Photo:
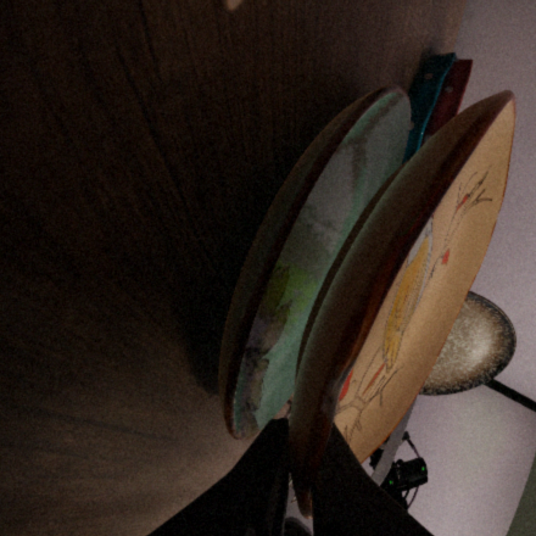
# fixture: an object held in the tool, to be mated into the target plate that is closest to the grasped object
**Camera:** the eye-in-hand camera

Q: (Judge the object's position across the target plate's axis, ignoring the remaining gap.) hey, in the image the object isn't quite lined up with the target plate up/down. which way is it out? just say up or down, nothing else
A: up
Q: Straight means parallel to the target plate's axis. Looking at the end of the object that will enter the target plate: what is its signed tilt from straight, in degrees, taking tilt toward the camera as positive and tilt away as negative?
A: -16°
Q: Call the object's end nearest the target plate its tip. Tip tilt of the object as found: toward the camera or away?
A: As found, the tip is tilted 16° away from the camera.
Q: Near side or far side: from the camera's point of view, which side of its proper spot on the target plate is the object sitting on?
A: Near side
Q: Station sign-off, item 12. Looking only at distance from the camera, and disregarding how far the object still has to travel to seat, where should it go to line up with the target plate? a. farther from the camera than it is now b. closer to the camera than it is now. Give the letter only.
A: a
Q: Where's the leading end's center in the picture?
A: (391, 296)
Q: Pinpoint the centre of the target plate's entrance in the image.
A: (338, 273)
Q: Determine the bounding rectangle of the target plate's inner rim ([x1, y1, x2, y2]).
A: [235, 97, 406, 429]
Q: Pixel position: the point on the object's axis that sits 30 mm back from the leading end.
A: (448, 325)
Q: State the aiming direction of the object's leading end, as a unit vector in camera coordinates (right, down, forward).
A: [-0.77, -0.45, 0.46]
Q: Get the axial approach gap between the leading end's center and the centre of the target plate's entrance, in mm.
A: 31 mm
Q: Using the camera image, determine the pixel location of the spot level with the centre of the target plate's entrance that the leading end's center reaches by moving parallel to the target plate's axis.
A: (332, 267)
